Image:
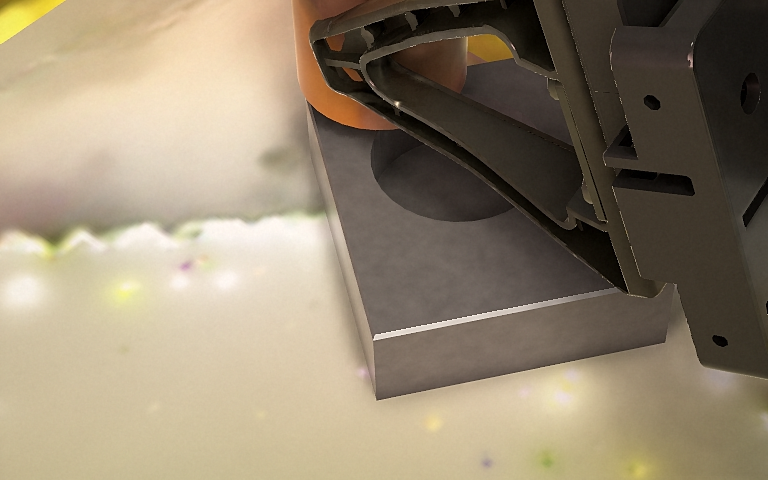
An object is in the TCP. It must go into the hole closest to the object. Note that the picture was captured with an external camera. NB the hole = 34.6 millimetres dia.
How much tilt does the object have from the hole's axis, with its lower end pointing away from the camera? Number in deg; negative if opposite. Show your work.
Lower end at (382, 70)
10 mm back along its center line: (380, 32)
If it were straight, that would be at (380, 32)
The difference has a component of 0.4 px away from the camera
At about 3.46 px/mm, that's 0.4 / 3.46 = 0.1 mm
Its top leans asin(0.1 / 10) = 1° that way, so its lower end points toward the camera
=> -1
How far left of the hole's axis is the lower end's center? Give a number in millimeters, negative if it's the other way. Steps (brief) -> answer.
Lower end at (382, 70), hole at (458, 155)
Gap along the axis ≈ 7.4 mm
Pushed straight in, it lands at (383, 96)
Its miss has a component of 74.0 px left
Scale that way ≈ 4.99 px/mm
Offset = 74.0 / 4.99 = 14.8 mm
=> 14.8
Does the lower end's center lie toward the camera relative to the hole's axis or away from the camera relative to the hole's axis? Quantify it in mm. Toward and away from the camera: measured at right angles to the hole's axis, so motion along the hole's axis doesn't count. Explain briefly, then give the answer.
Lower end at (382, 70), hole at (458, 155)
Gap along the axis ≈ 7.4 mm
Pushed straight in, it lands at (383, 96)
Its miss has a component of 60.6 px away from the camera
Scale that way ≈ 3.57 px/mm
Offset = 60.6 / 3.57 = 17.0 mm
=> Away, 17.0 mm
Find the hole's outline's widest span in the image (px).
176 px
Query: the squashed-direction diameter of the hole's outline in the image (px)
127 px
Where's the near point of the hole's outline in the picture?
(461, 222)
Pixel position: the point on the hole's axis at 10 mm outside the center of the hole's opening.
(458, 119)
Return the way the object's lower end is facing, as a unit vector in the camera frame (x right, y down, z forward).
[0.02, 0.66, 0.75]
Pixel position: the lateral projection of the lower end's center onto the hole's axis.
(458, 129)
